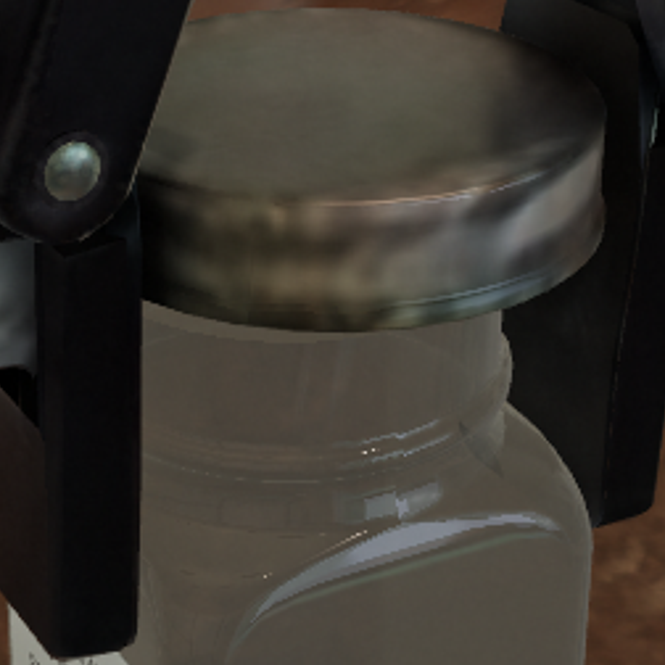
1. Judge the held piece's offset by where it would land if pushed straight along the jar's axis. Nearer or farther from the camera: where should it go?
farther

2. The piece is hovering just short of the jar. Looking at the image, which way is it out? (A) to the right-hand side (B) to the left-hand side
A

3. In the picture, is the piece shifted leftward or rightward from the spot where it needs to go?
It's shifted rightward.
